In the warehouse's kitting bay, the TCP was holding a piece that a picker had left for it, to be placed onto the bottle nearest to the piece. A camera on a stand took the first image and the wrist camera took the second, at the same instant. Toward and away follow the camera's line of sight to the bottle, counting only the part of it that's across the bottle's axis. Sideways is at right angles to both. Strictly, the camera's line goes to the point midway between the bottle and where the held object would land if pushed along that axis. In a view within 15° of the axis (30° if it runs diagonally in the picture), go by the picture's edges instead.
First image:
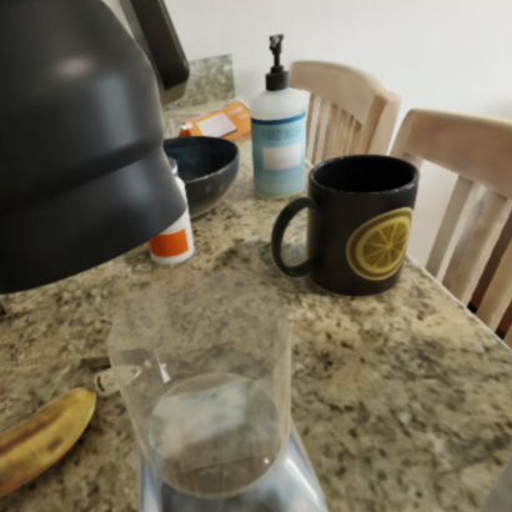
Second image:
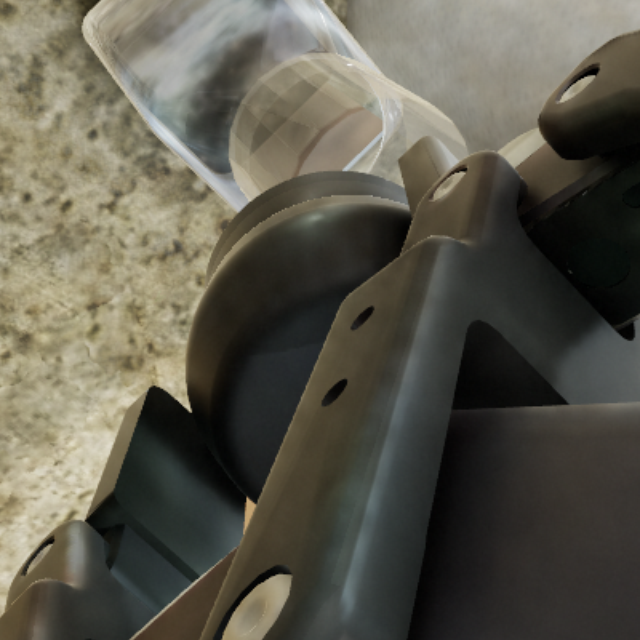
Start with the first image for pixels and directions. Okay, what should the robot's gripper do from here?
Tilt the piece's back end 8° right and 15° towards the camera, pivoting on its leading end. Move the piece 1.96 cm right and 1.05 cm towards the camera. Then guide it straight on.
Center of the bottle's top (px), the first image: [195, 321]
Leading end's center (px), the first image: [88, 241]
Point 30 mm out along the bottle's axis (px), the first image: [176, 210]
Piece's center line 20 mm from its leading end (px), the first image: [49, 155]
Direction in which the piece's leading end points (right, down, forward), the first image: [0.33, 0.88, 0.33]
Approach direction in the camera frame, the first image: [0.15, 0.82, 0.56]
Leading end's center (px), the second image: [333, 292]
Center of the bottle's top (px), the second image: [385, 199]
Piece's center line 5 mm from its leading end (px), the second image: [336, 304]
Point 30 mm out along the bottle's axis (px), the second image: [456, 260]
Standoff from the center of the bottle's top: 2.24 cm
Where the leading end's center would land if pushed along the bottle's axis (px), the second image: [290, 243]
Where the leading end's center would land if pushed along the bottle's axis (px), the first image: [112, 315]
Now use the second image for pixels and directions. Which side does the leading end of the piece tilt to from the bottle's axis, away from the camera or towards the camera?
Away
